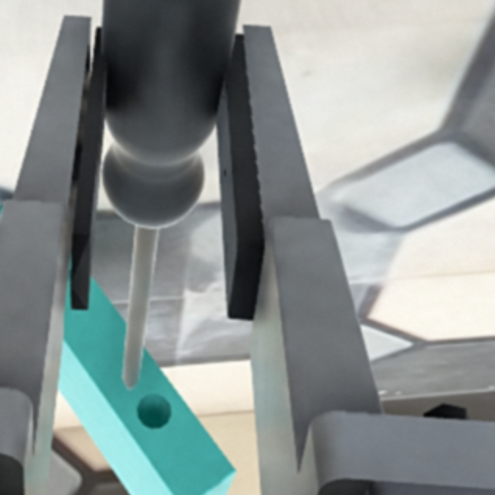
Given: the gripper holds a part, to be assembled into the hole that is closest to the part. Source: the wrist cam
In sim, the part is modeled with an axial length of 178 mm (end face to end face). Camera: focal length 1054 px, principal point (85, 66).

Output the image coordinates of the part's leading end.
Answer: (129, 387)
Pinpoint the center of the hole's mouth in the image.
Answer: (154, 411)
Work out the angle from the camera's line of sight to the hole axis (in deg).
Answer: 16.9 degrees
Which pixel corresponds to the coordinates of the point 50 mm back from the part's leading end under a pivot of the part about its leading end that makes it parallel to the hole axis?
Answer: (135, 314)
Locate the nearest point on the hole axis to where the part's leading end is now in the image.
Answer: (156, 398)
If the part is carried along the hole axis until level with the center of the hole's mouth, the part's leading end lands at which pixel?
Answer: (128, 400)
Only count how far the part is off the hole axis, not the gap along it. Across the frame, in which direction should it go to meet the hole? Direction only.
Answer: right
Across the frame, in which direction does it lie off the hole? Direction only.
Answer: left
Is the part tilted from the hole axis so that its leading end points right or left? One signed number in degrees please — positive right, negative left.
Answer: -0.5
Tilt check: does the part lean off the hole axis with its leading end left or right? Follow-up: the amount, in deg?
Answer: left, 0.5 degrees
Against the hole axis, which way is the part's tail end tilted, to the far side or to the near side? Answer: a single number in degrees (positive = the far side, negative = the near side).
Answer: 0.3
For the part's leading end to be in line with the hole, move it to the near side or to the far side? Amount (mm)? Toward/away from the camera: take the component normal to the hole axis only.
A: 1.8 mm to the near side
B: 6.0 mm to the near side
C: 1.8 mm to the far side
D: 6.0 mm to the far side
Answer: A
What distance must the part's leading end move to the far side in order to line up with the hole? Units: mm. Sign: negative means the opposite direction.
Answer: -1.8
